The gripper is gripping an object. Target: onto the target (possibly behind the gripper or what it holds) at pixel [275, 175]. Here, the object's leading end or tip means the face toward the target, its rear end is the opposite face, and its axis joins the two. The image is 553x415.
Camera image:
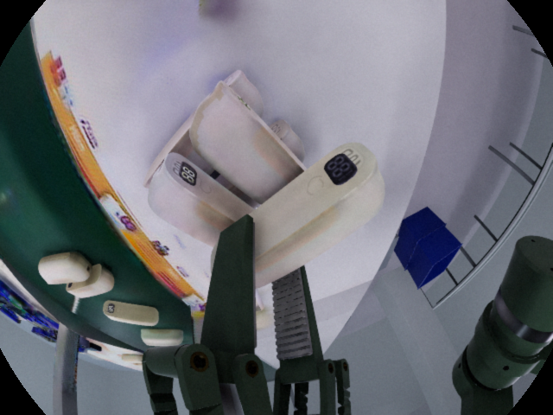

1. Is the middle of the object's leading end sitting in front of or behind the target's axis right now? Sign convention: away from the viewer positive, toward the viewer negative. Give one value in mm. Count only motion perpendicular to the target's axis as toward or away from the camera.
20
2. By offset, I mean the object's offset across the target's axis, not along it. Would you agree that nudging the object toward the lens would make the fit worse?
No
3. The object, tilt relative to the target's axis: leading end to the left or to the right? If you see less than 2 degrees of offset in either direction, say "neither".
Right
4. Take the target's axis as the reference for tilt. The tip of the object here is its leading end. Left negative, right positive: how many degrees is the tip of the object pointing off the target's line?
3°
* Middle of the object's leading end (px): (287, 207)
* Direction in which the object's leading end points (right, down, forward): [-0.19, -0.65, 0.74]
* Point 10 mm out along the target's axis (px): (279, 185)
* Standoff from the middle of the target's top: 7 mm
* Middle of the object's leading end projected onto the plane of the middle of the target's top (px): (284, 199)
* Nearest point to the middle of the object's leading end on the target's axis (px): (278, 182)
